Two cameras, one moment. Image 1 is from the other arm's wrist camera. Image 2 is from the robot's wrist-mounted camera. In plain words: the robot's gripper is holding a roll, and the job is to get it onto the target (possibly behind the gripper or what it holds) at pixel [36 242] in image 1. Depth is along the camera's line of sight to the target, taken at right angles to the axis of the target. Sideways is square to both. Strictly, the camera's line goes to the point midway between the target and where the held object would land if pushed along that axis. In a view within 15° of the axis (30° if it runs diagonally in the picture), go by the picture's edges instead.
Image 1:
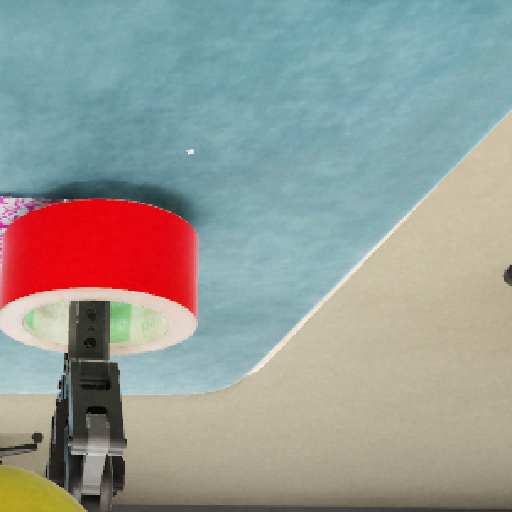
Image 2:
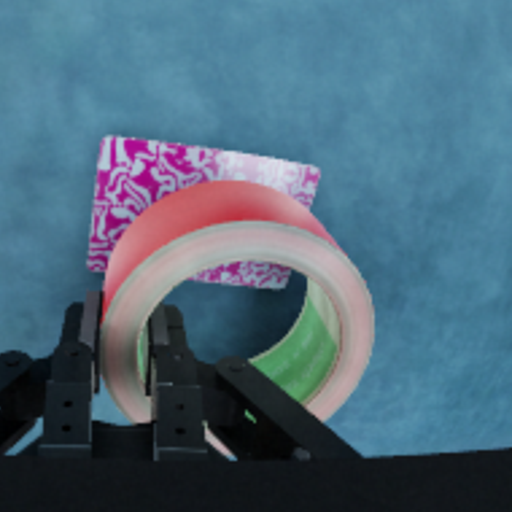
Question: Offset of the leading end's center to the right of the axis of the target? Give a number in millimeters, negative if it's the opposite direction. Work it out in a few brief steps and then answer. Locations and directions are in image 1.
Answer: Leading end at (98, 244), target at (36, 242)
Gap along the axis ≈ 7.0 mm
Pushed straight on, it lands at (98, 232)
Its miss has a component of 61.5 px right
Scale that way ≈ 1.9 px/mm
Offset = 61.5 / 1.9 = 32.4 mm
Final answer: 32.4
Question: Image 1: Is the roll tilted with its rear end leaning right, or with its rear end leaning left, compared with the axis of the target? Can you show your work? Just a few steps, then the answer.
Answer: Leading end at (98, 244)
30 mm back along its center line: (96, 298)
If it were straight, that would be at (100, 297)
The difference has a component of 4.1 px left
At about 1.98 px/mm, that's 4.1 / 1.98 = 2.1 mm
Its rear end leans asin(2.1 / 30) = 4° that way, so its leading end points right
Final answer: left
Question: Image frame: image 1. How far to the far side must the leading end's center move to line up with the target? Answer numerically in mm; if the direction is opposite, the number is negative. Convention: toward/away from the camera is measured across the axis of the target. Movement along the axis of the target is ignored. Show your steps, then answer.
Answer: Image 1: leading end at (98, 244), target at (36, 242)
Image 2: leading end at (223, 294), target at (203, 218)
Let g be the gap along the axis, d the offset away from image 1's camera, and s the offset to the right in image 1
s ≈ 32.4 mm
In image 1 it looks 2.0 mm out along the axis: 0.88 g + 0.47 d - 0.02 s = 2.0
In image 2 it looks -4.1 mm across the axis (right is positive): -0.94 d - 0.34 s = -4.1
Solving: g = 6.9 mm, d = -7.4 mm
Final answer: 7.4
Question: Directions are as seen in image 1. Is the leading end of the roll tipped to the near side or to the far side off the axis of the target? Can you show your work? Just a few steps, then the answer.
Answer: If it were straight, the roll would be seen about 62° from end-on
It's seen about 65° from end-on
Its rear end leans 65 - 62 = 3° to the far side, so its leading end points to the near side
Final answer: near side
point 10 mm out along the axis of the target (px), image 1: (36, 259)
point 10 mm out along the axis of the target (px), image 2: (207, 229)
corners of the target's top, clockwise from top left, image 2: (100, 137), (321, 168), (285, 288), (87, 270)
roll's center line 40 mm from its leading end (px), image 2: (239, 348)
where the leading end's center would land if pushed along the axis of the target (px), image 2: (220, 285)
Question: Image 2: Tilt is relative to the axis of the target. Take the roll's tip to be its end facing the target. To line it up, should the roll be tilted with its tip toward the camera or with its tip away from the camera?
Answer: Tilt it 5° with its tip toward the camera.
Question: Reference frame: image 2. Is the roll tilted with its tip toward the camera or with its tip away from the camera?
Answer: It's tilted 5° with its tip away from the camera.
